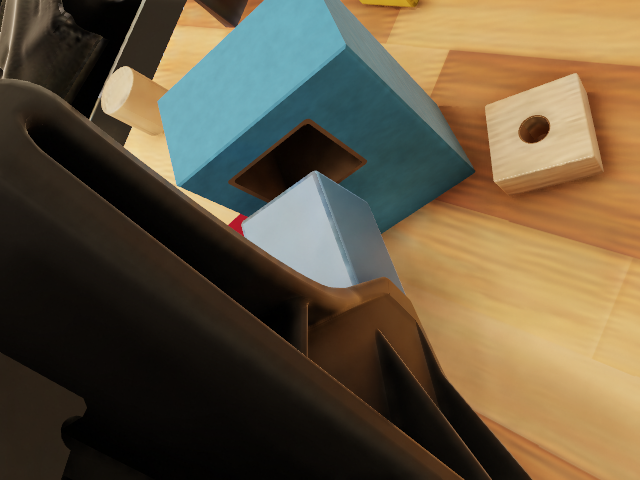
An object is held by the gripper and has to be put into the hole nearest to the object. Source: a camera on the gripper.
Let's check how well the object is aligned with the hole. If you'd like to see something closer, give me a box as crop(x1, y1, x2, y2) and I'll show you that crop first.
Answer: crop(180, 50, 440, 310)
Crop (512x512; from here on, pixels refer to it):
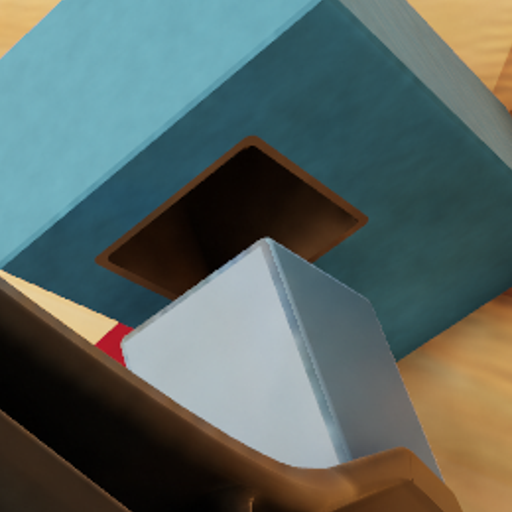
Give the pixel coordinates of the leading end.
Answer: [247, 317]
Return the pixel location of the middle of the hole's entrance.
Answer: [236, 239]
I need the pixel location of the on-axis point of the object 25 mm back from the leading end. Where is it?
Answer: [297, 463]
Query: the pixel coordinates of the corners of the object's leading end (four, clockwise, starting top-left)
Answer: [114, 337], [263, 230], [371, 297], [234, 388]
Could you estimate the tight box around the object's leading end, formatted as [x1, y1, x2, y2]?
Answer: [114, 230, 371, 388]
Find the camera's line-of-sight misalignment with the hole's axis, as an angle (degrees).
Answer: 52.9°
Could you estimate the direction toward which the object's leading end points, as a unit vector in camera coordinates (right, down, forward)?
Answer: [-0.28, -0.82, 0.49]
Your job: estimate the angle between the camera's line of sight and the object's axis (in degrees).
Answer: 57.3°
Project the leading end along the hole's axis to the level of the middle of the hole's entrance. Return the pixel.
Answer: [223, 252]
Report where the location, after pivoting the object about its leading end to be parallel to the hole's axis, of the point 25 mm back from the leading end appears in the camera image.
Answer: [300, 461]
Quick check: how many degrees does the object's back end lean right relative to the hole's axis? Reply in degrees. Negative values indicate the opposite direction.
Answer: -1.2
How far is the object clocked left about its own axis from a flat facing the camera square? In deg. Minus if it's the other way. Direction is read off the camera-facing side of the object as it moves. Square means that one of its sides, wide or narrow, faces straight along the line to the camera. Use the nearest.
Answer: 27.6
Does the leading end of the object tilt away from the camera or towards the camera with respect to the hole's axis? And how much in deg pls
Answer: Towards, 0.5°
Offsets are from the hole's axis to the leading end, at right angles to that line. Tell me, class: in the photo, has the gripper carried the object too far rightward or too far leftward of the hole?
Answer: It has carried it too far leftward.
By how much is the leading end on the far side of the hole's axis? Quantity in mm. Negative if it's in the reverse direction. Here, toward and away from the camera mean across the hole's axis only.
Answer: 1.9
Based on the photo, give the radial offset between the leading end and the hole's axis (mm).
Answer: 3.1 mm
